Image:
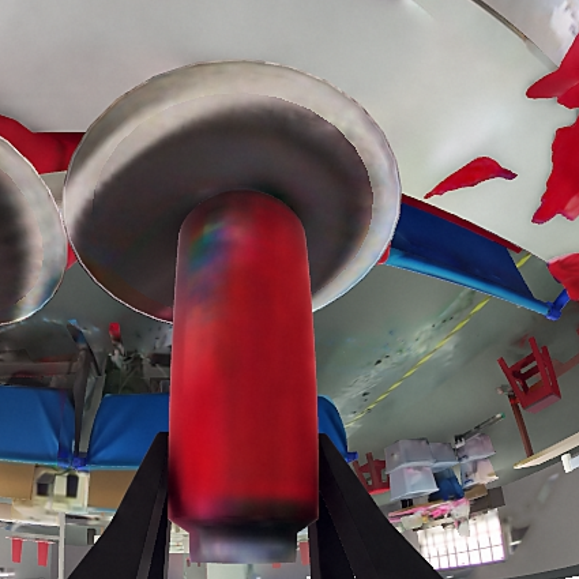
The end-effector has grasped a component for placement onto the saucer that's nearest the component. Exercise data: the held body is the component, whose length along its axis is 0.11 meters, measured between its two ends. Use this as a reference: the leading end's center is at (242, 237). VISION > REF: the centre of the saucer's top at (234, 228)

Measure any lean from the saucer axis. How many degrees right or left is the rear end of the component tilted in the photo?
4° left.
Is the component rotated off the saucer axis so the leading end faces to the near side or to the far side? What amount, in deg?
0 degrees
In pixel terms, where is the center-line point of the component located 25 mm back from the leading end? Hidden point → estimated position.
(242, 285)
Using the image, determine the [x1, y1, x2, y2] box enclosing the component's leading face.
[182, 188, 301, 278]
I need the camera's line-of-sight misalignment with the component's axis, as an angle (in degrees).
40
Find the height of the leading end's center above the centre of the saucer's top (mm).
4
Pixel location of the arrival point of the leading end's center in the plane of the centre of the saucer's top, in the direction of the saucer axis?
(241, 230)
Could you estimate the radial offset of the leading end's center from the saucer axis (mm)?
3
